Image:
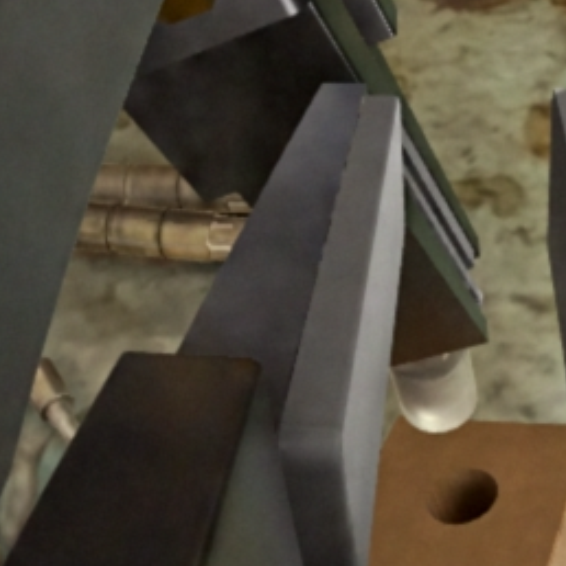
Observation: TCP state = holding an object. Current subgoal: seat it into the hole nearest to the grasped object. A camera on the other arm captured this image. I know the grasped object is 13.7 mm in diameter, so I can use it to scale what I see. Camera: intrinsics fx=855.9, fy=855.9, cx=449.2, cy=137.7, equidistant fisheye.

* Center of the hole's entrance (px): (461, 495)
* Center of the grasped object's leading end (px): (438, 399)
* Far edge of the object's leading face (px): (427, 370)
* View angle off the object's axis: 32°
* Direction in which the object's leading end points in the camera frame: [0.12, 0.74, 0.66]
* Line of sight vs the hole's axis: 43°
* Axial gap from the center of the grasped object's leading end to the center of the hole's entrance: 25 mm
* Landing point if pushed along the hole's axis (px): (473, 487)
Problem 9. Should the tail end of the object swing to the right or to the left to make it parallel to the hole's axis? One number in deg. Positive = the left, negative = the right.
3
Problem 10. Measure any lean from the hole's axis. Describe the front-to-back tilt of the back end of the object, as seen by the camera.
Leaning toward the camera
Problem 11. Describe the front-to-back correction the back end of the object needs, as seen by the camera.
Leaning away from the camera
